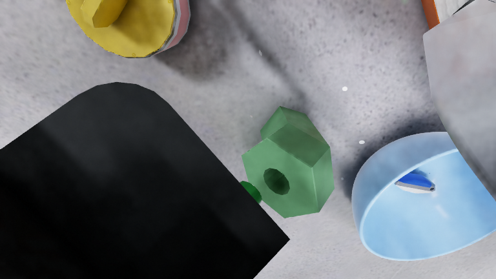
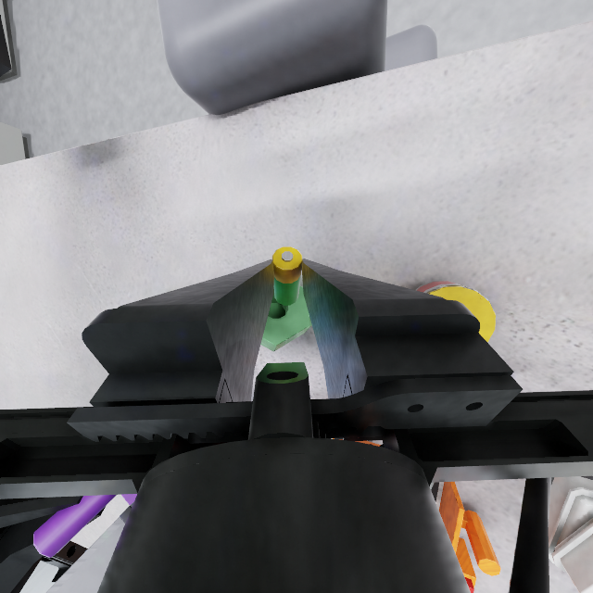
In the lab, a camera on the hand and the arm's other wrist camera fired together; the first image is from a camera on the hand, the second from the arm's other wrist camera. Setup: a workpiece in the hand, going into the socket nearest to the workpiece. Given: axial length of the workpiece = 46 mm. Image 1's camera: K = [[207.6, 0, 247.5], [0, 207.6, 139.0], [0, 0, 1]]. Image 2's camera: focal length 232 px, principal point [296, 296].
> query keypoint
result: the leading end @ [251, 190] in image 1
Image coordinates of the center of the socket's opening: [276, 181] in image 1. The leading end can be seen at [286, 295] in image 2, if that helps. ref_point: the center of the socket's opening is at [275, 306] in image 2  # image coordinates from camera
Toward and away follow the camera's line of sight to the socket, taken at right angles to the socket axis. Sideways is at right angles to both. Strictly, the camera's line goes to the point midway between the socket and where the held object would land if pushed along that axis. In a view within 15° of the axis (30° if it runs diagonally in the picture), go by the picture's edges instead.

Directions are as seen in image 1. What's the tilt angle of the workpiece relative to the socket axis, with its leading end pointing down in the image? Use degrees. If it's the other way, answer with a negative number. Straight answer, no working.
-5
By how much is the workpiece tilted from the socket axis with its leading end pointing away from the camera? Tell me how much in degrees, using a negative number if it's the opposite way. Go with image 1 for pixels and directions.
-6
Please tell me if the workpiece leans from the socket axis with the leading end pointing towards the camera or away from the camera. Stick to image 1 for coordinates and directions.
towards
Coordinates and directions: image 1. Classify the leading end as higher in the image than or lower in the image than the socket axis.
higher
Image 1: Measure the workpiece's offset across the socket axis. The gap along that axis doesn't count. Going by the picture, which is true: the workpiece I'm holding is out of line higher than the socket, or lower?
higher
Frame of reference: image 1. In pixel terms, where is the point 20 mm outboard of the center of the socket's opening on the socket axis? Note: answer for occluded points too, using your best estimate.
[256, 200]
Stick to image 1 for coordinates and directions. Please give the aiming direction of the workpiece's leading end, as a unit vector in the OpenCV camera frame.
[0.60, -0.53, 0.60]
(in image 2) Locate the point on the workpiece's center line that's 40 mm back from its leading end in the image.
[287, 262]
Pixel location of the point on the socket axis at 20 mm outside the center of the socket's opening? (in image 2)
[278, 296]
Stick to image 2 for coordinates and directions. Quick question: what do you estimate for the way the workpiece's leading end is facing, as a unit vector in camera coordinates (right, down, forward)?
[-0.05, 0.45, 0.89]
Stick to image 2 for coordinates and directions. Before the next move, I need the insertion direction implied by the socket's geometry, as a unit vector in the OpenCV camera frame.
[-0.17, 0.39, 0.91]
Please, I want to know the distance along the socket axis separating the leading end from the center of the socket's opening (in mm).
18.4 mm
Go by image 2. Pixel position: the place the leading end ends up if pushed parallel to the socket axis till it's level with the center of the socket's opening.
[283, 304]
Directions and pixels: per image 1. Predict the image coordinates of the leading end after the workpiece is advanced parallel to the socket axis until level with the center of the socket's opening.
[269, 174]
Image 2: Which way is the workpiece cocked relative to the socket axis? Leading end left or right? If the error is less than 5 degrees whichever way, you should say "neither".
right
